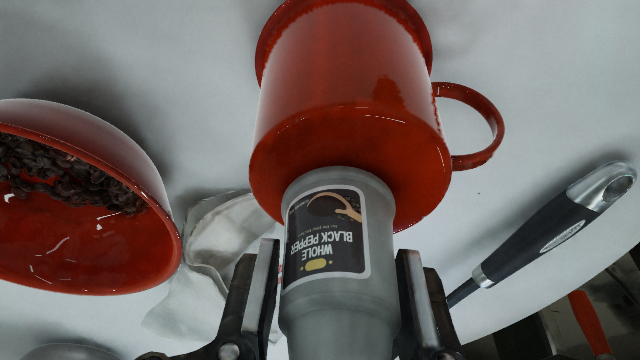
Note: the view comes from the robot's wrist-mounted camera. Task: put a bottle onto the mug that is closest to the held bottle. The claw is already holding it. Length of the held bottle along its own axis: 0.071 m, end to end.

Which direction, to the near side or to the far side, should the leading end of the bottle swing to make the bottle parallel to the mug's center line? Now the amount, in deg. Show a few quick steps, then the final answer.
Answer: Leading end at [337, 206]
50 mm back along its center line: [339, 325]
If it were straight, that would be at [338, 329]
The difference has a component of 4.2 px to the near side
At about 1.29 px/mm, that's 4.2 / 1.29 = 3.3 mm
Its tail end leans asin(3.3 / 50) = 4° that way, so its leading end points to the far side
Answer: 4° to the near side

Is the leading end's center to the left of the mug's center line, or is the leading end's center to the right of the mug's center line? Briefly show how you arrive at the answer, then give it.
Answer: Leading end at [337, 206], mug at [348, 188]
Gap along the axis ≈ 2.8 mm
Pushed straight on, it lands at [337, 201]
Its miss has a component of 10.8 px left
Scale that way ≈ 2.52 px/mm
Offset = 10.8 / 2.52 = 4.3 mm
Answer: Left

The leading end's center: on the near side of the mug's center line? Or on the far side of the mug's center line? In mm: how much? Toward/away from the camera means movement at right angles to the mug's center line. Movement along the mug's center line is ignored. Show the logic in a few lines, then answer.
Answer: Leading end at [337, 206], mug at [348, 188]
Gap along the axis ≈ 2.8 mm
Pushed straight on, it lands at [337, 201]
Its miss has a component of 12.6 px to the far side
Scale that way ≈ 1.62 px/mm
Offset = 12.6 / 1.62 = 7.8 mm
Answer: 7.8 mm to the far side

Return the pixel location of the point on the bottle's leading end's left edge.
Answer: [280, 207]

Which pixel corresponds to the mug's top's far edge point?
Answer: [348, 243]

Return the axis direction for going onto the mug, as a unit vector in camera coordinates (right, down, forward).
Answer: [0.03, -0.74, 0.67]
